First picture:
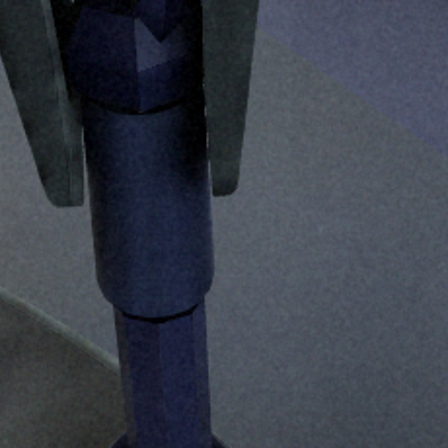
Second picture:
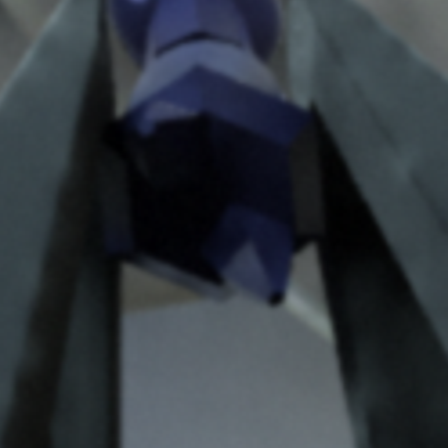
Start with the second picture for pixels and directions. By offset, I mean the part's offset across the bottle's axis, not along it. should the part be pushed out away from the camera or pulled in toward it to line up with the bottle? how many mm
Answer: pulled in toward the camera, 3 mm
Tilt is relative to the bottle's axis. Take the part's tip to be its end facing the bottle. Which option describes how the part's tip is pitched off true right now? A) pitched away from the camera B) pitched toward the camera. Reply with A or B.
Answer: A
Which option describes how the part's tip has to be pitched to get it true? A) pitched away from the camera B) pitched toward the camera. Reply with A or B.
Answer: B
